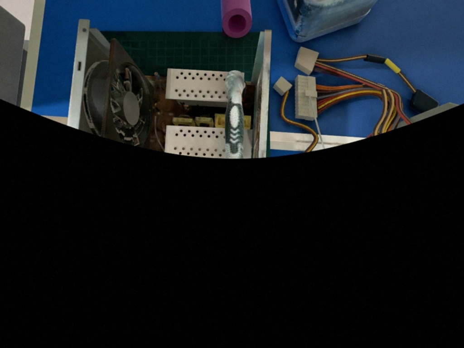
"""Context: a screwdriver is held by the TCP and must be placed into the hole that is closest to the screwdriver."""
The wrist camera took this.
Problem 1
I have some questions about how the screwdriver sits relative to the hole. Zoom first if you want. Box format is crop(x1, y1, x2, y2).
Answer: crop(130, 0, 330, 200)
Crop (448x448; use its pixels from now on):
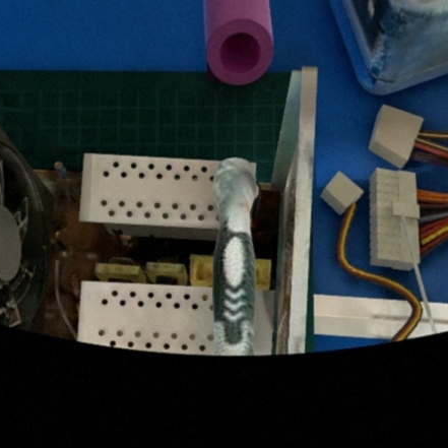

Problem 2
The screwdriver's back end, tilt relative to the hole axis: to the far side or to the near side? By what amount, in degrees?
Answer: Far side, 3 deg

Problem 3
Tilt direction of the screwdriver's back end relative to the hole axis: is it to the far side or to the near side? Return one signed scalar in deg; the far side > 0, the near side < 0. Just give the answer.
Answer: +3

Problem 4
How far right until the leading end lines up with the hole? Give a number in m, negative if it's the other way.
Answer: +0.005

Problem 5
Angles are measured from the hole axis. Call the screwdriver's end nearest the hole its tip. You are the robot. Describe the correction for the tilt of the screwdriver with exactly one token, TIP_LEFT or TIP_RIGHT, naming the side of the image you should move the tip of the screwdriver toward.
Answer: TIP_LEFT

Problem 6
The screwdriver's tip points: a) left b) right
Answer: b

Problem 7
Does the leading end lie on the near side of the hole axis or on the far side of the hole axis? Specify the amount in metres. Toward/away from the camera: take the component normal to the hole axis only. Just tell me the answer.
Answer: Near side, 0.001 m

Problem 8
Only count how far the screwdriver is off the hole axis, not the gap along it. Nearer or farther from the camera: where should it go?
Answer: farther

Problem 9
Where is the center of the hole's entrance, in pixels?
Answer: [239, 54]

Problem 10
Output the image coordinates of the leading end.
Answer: [234, 170]

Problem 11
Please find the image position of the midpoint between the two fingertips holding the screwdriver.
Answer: [232, 405]

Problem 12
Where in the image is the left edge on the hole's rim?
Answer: [219, 56]

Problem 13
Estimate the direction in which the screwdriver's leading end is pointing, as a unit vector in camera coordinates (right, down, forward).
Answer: [0.01, -0.98, 0.22]

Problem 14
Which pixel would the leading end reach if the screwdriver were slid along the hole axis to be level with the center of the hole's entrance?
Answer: [226, 54]
